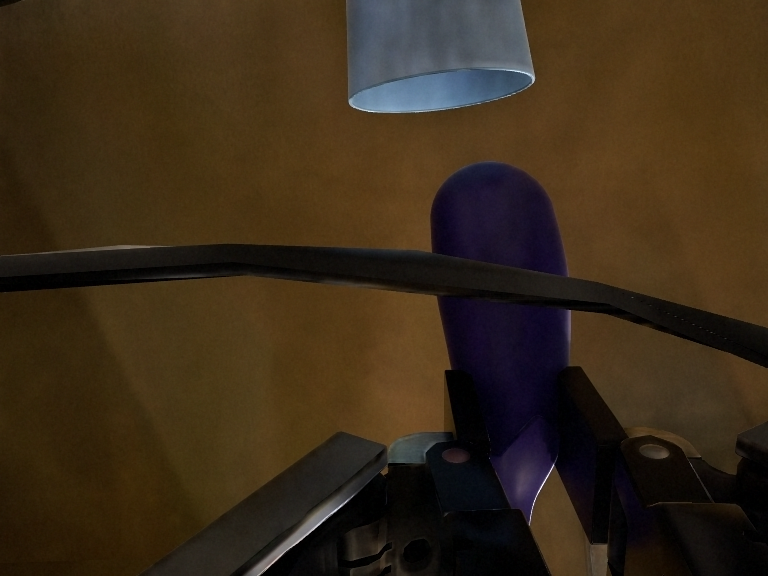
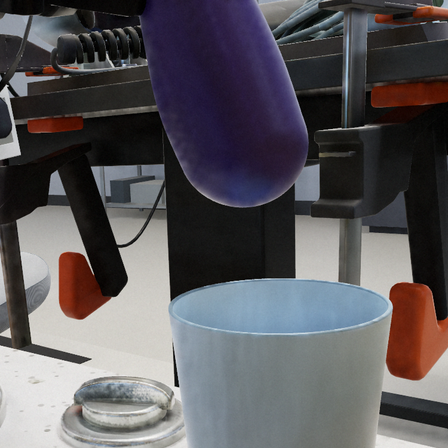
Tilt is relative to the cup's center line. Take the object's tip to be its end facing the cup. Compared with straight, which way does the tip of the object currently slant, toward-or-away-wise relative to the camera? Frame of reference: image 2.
Toward the camera

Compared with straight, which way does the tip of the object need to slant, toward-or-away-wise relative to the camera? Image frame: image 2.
Away from the camera

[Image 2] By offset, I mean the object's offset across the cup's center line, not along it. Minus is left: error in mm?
-2.3 mm

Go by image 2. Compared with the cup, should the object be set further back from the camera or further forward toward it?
Further forward

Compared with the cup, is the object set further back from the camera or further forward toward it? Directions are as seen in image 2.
Further back

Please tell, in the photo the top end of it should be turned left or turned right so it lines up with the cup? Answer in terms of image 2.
right

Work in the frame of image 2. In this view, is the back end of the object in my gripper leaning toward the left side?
Yes

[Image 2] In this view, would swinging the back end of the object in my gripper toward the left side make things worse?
Yes
